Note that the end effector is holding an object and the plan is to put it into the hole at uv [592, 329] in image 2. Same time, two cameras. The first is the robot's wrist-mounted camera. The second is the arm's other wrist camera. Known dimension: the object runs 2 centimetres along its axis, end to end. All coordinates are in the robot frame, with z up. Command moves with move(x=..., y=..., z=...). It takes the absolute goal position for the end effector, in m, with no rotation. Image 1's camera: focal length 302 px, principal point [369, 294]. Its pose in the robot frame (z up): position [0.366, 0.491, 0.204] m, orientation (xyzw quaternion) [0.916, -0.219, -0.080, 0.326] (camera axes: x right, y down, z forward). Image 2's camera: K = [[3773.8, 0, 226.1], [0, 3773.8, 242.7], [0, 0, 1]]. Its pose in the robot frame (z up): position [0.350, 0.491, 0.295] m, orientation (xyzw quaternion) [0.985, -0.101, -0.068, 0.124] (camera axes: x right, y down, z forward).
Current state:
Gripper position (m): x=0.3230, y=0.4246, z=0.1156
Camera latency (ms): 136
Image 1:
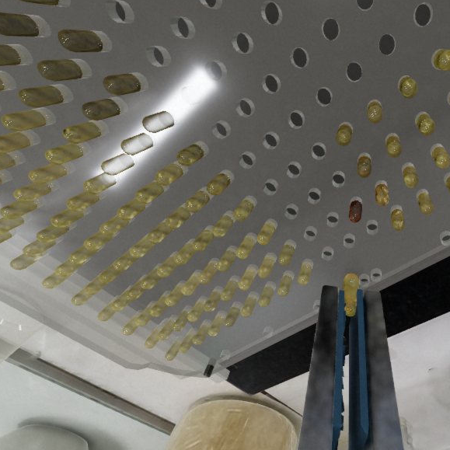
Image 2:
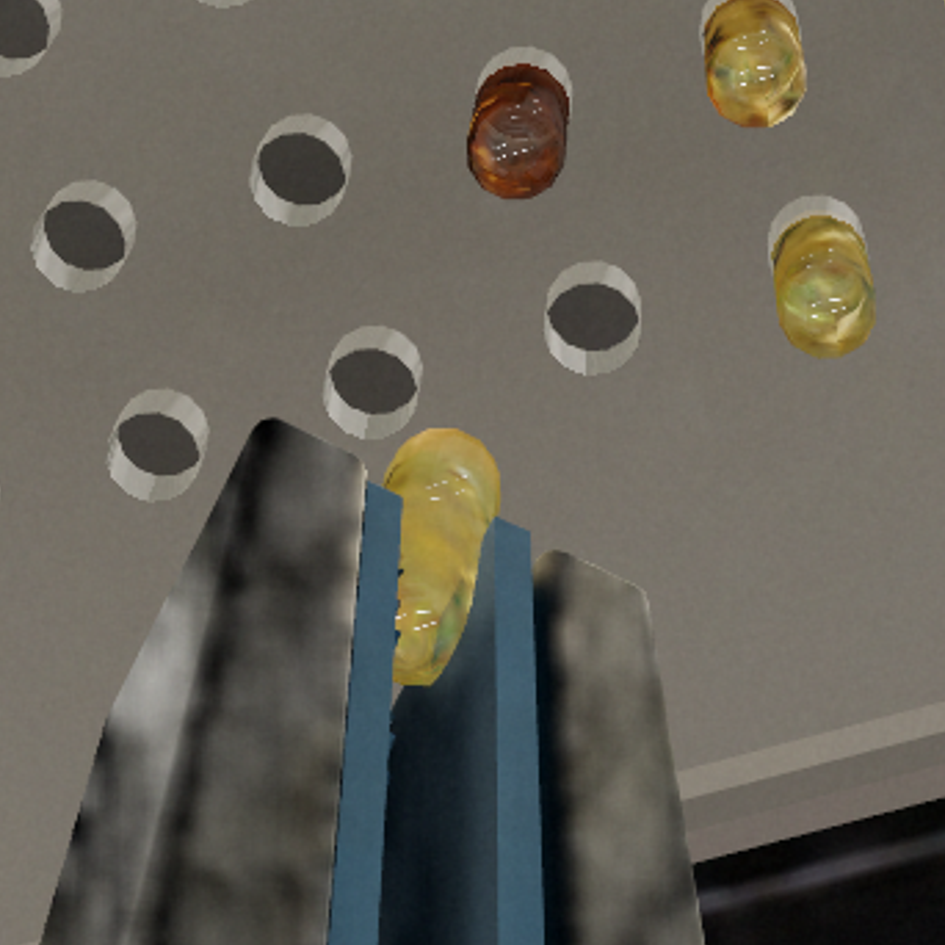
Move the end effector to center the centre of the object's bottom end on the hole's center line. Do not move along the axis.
move(x=0.3283, y=0.4161, z=0.1156)

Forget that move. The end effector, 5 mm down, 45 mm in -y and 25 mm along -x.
move(x=0.2980, y=0.3796, z=0.1106)
